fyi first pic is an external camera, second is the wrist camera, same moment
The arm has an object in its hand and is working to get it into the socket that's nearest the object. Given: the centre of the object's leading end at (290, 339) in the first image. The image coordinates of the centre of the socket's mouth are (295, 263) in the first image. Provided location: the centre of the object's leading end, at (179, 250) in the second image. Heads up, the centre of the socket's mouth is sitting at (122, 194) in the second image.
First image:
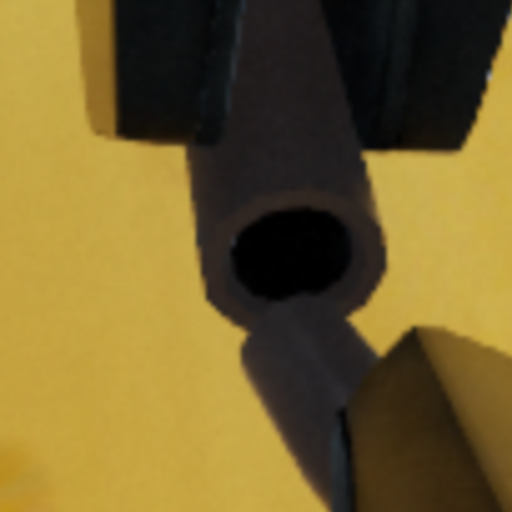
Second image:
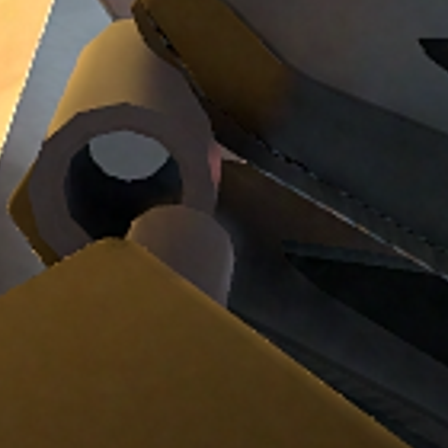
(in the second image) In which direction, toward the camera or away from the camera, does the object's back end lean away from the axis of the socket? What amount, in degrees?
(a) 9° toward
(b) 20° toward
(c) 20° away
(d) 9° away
c
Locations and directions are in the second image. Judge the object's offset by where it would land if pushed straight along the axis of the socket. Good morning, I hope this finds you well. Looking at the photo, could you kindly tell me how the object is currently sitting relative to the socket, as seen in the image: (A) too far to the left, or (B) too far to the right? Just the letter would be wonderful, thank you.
B
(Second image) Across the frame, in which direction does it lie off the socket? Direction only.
right
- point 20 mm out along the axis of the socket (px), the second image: (79, 348)
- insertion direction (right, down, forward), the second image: [0.03, -0.17, 0.98]
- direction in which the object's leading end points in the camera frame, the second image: [0.16, -0.48, 0.86]
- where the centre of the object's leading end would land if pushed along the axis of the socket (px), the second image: (187, 199)
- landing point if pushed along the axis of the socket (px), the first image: (272, 216)
